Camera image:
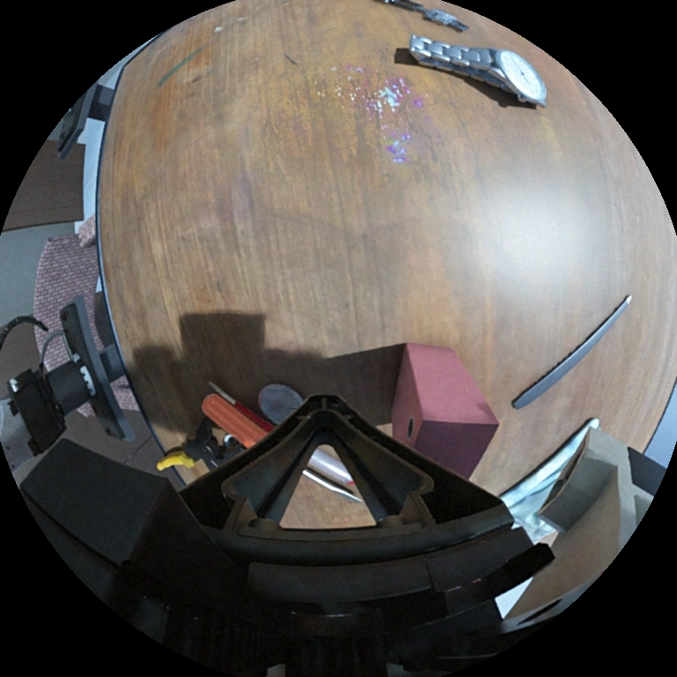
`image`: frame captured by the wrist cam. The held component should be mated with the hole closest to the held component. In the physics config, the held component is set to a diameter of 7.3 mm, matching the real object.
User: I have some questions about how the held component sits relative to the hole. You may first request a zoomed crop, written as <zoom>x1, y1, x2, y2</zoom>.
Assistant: <zoom>270, 310, 480, 520</zoom>
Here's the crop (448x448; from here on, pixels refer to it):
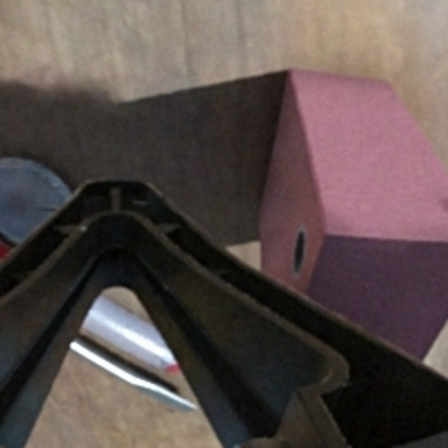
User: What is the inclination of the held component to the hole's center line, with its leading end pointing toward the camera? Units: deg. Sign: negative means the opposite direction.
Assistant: 0
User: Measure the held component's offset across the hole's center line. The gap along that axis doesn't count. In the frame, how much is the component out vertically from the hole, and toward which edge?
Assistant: 2.8 mm, toward the top edge
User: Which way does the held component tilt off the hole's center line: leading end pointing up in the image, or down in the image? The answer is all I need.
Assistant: Up
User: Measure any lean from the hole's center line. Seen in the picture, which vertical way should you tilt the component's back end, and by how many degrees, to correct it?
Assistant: Up, 5°
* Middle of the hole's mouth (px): (299, 252)
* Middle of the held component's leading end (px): (153, 218)
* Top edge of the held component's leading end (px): (155, 199)
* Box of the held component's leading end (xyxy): [151, 199, 155, 237]
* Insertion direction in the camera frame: [0.98, 0.12, -0.13]
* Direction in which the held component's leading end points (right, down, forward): [0.99, 0.05, -0.10]
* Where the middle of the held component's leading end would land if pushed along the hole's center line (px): (300, 237)
